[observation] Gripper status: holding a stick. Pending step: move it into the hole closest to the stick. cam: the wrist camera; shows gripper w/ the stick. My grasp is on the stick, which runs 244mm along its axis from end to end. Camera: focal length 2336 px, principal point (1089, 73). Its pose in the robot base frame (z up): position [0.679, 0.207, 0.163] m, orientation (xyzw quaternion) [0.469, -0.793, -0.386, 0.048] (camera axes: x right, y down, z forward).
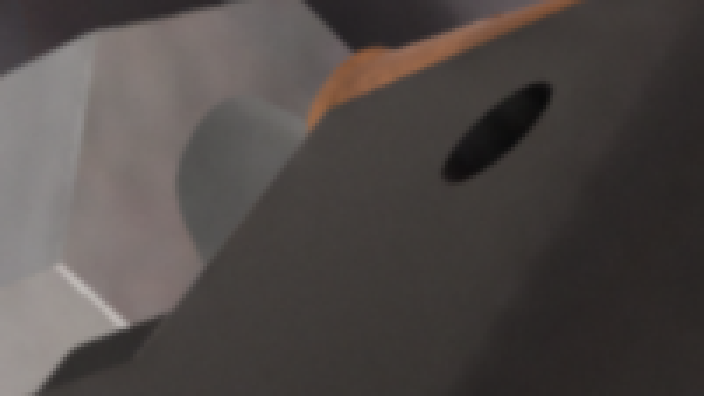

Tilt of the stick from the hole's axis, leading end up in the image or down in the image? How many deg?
Up, 3°

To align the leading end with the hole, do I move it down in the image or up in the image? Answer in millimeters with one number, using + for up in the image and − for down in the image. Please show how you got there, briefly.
Leading end at (390, 155), hole at (267, 200)
Gap along the axis ≈ 19.1 mm
Pushed straight in, it lands at (271, 202)
Its miss has a component of 3.0 px down in the image
Scale that way ≈ 10.22 px/mm
Offset = 3.0 / 10.22 = 0.3 mm
=> 0.3

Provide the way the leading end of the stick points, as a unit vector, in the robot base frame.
[-0.01, 0.99, -0.13]

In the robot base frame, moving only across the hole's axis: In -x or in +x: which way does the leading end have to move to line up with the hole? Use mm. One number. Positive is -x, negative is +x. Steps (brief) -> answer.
Move down in the image ≈ -0.3 mm, along [-0.89, 0.00, 0.45]
Move away from the camera ≈ -0.2 mm, along [-0.45, 0.00, -0.89]
x: -0.3 × -0.89 + -0.2 × -0.45 = 0.4 mm
=> -0.4

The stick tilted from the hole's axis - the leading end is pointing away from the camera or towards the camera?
Away

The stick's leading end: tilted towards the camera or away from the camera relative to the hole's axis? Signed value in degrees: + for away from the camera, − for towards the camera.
7
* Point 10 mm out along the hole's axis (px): (328, 176)
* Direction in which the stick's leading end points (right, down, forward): [-0.73, 0.18, 0.66]
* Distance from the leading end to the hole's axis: 0.4 mm
